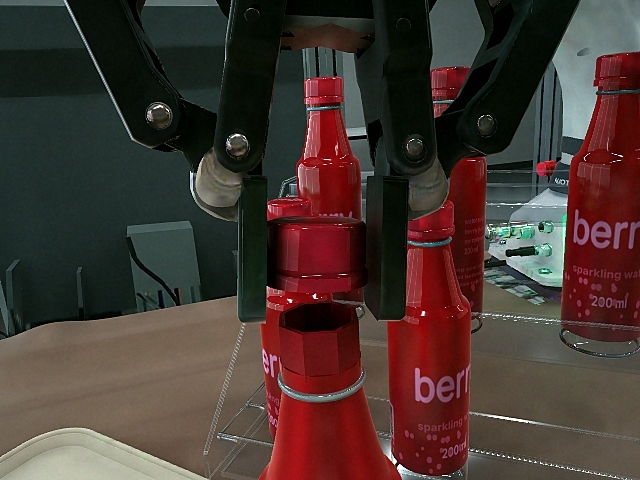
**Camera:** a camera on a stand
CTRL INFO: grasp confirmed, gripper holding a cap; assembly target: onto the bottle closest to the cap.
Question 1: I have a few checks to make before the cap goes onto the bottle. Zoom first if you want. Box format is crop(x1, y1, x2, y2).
crop(230, 180, 410, 360)
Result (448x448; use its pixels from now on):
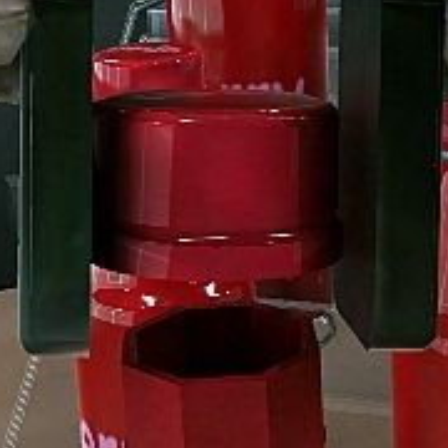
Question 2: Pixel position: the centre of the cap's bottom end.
(212, 251)
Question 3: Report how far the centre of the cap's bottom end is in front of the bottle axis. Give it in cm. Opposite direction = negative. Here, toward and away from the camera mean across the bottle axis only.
+0.05
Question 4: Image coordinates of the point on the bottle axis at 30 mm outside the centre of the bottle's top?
(203, 86)
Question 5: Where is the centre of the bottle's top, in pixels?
(219, 340)
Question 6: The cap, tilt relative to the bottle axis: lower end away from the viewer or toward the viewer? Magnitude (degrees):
8° toward
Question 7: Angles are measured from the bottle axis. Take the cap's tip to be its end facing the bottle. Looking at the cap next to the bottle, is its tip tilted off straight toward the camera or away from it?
Its tip is tilted off toward the camera.
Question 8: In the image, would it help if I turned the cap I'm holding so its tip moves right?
Yes
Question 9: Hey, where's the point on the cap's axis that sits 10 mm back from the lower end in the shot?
(213, 164)
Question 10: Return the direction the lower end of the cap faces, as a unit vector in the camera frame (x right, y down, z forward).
[-0.01, 0.99, 0.12]
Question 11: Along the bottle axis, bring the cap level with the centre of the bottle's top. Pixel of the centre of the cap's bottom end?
(218, 341)
